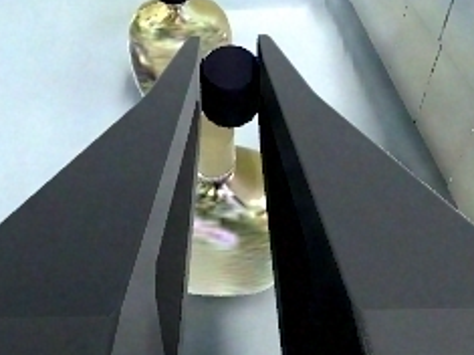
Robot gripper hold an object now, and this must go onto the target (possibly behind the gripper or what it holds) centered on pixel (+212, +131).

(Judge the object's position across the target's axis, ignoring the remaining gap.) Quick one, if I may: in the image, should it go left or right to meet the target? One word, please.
left
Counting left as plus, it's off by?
-5 mm
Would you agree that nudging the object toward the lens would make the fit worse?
No
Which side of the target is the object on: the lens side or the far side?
the far side
